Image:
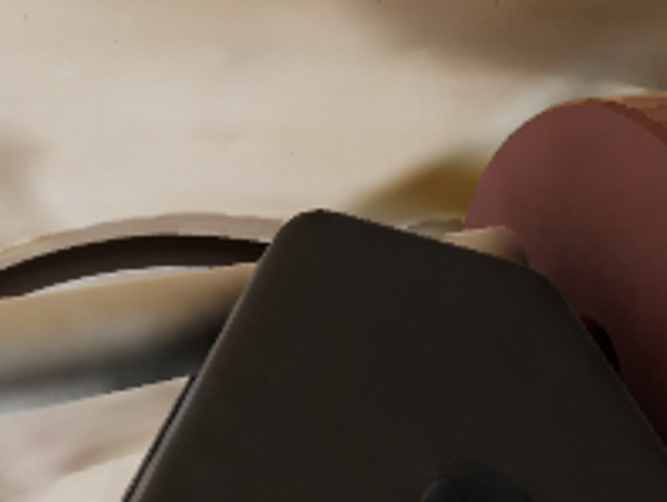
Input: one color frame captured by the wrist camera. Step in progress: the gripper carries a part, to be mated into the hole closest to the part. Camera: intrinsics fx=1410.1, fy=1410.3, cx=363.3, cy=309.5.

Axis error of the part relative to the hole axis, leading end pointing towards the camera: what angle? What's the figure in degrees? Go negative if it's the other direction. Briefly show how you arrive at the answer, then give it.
Leading end at (507, 265)
20 mm back along its center line: (148, 331)
If it were straight, that would be at (146, 313)
The difference has a component of 0.6 px away from the camera
At about 6.24 px/mm, that's 0.6 / 6.24 = 0.1 mm
Its tail end leans asin(0.1 / 20) = 0° that way
Final answer: 0
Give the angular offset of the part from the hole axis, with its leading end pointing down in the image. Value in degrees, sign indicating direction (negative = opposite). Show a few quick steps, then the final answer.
Leading end at (507, 265)
20 mm back along its center line: (148, 331)
If it were straight, that would be at (146, 313)
The difference has a component of 17.6 px down in the image
At about 21.2 px/mm, that's 17.6 / 21.2 = 0.8 mm
Its tail end leans asin(0.8 / 20) = 2° that way, so its leading end points up in the image
Final answer: -2
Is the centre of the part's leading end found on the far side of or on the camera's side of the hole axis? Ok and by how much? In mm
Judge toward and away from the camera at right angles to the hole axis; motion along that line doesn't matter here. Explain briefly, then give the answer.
Leading end at (507, 265), hole at (586, 370)
Gap along the axis ≈ 2.1 mm
Pushed straight in, it lands at (539, 260)
Its miss has a component of 29.2 px away from the camera
Scale that way ≈ 10.5 px/mm
Offset = 29.2 / 10.5 = 2.8 mm
Final answer: far side, 2.8 mm
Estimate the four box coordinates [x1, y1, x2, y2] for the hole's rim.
[554, 314, 621, 427]
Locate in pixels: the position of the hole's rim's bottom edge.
(595, 427)
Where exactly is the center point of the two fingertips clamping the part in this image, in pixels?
(387, 291)
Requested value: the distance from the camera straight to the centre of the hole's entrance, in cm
7.4 cm
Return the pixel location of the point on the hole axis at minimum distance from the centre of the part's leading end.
(553, 376)
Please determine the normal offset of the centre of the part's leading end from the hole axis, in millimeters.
6.7 mm
